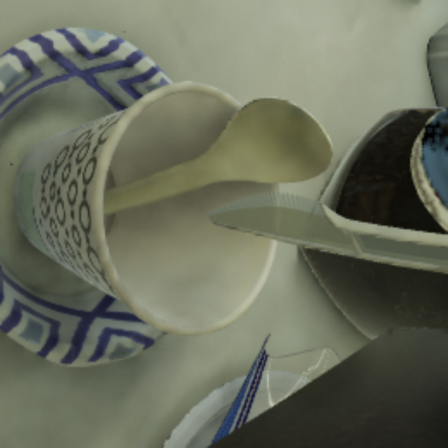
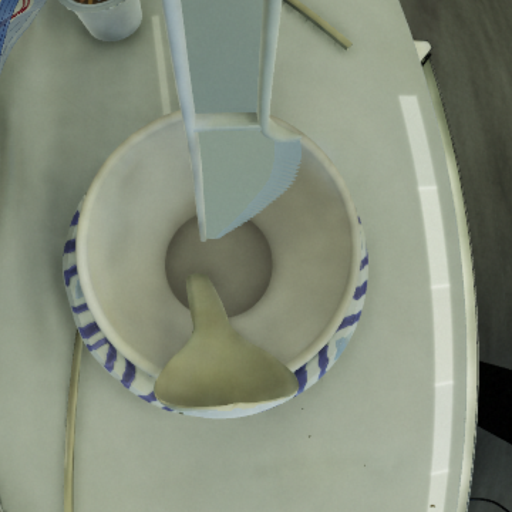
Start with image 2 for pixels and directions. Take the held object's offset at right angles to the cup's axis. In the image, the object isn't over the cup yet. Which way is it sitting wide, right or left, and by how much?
Left, 1.7 mm

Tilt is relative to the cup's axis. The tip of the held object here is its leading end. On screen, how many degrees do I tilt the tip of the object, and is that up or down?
8°, up

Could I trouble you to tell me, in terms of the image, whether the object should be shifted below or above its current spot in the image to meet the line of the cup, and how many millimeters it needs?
Below, 0.9 mm

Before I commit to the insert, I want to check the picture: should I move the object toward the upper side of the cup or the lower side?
Move it toward the lower side in the picture.

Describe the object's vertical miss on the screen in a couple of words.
Too far up
